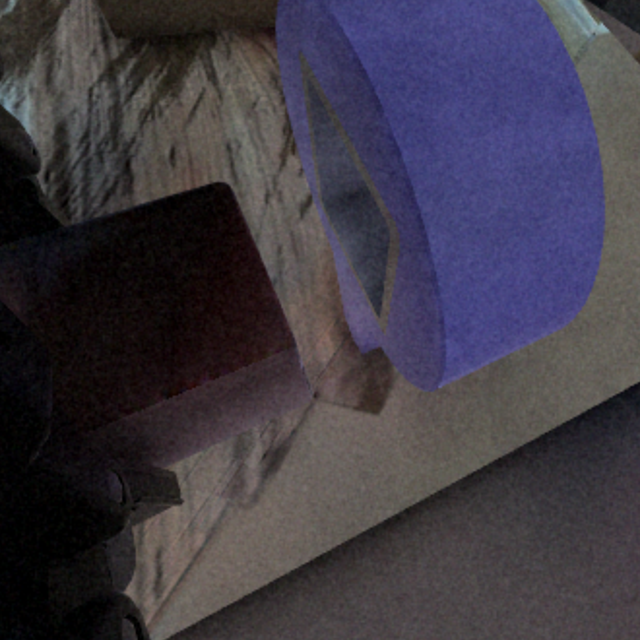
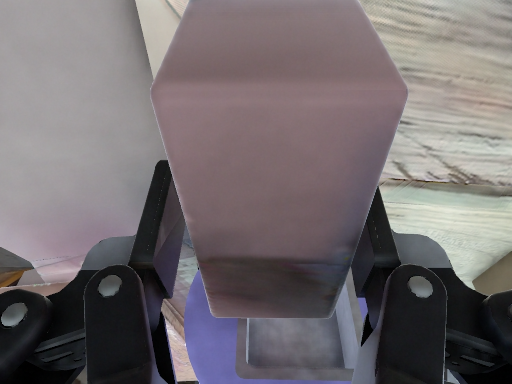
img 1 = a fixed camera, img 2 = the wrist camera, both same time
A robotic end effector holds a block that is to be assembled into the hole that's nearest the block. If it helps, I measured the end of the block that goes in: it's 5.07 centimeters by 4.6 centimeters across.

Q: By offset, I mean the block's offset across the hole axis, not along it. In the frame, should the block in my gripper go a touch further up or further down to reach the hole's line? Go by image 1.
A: up
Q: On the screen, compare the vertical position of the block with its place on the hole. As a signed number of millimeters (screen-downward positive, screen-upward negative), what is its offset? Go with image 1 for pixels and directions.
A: +15.9 mm
